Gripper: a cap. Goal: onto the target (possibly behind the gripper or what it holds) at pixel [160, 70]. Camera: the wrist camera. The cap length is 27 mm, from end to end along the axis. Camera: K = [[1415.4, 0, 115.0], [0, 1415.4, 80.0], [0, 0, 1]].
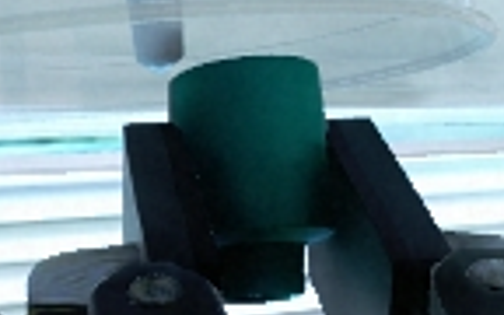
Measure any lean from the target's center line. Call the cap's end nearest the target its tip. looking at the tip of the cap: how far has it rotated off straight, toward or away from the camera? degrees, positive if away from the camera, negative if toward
+9°

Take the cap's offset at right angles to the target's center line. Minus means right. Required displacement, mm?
9.8 mm
